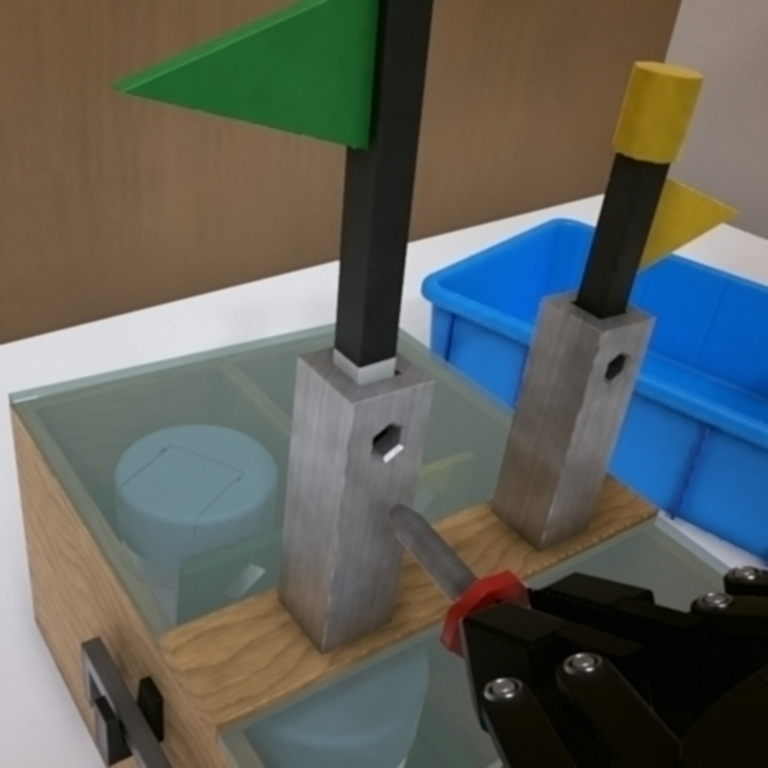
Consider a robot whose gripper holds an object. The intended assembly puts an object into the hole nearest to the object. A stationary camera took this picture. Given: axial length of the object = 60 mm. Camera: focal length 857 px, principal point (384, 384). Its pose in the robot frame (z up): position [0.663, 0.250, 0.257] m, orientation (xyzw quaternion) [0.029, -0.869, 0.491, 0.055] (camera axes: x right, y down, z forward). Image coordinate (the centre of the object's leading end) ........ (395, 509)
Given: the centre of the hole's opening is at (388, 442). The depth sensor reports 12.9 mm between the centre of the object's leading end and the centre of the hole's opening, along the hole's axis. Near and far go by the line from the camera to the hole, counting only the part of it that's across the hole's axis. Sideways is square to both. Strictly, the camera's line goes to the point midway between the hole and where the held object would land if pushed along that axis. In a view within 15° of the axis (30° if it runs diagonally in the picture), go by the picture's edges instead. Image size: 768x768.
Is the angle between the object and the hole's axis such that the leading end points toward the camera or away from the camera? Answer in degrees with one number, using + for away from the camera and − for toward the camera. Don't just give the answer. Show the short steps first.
Leading end at (395, 509)
20 mm back along its center line: (457, 581)
If it were straight, that would be at (464, 576)
The difference has a component of 2.4 px toward the camera
At about 2.85 px/mm, that's 2.4 / 2.85 = 0.8 mm
Its tail end leans asin(0.8 / 20) = 2° that way, so its leading end points away from the camera
Answer: 2
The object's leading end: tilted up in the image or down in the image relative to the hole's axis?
Up
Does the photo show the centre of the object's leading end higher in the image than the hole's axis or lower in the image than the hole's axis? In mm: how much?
Lower, 8.6 mm
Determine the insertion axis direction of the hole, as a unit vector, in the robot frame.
[0.59, -0.81, 0.00]
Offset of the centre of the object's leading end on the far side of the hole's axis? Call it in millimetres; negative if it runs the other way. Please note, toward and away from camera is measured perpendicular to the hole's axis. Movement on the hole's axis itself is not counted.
-1.1
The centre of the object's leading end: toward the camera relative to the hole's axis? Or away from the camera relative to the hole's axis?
Toward
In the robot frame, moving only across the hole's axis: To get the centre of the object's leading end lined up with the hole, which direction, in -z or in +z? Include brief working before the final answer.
Move down in the image ≈ -8.6 mm, along [0.60, 0.44, -0.67]
Move away from the camera ≈ 1.1 mm, along [-0.54, -0.39, -0.74]
z: -8.6 × -0.67 + 1.1 × -0.74 = 4.9 mm
Answer: +z
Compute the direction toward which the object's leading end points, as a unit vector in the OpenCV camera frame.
[-0.52, -0.51, 0.69]
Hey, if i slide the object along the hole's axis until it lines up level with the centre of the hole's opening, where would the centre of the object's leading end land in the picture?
(356, 472)
